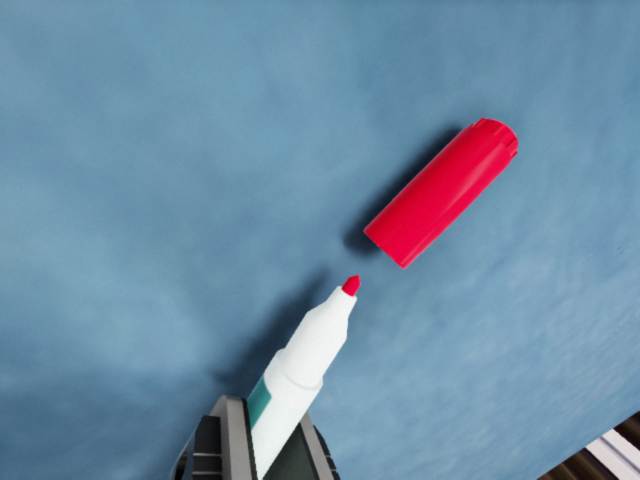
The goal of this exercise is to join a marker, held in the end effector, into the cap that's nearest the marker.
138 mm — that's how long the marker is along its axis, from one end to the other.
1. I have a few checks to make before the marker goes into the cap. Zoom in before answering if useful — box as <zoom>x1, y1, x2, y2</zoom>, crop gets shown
<zoom>250, 180, 440, 370</zoom>
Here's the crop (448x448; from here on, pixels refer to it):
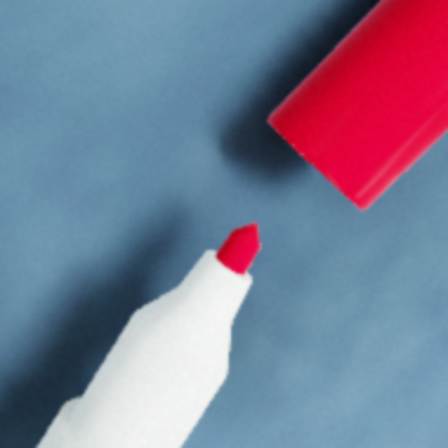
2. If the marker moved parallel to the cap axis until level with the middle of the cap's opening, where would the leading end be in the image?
[313, 165]
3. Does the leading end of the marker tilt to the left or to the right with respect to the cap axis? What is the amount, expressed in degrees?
left, 12 deg
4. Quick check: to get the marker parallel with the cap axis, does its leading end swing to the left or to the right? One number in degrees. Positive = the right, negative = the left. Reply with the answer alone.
12
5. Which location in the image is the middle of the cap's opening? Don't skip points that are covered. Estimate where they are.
[313, 165]
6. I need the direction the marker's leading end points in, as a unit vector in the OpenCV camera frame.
[0.52, -0.85, -0.09]
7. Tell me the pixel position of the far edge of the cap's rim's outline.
[313, 165]
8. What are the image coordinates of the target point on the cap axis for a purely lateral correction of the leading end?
[259, 219]
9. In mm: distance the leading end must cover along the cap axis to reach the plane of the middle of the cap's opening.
10.0 mm
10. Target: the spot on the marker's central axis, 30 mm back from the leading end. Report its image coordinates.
[134, 415]
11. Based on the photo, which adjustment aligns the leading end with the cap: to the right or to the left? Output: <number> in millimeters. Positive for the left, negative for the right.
0.0
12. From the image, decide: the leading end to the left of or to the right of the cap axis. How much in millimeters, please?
0.0 mm
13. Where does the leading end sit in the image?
[257, 222]
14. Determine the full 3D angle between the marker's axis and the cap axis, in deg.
12 deg
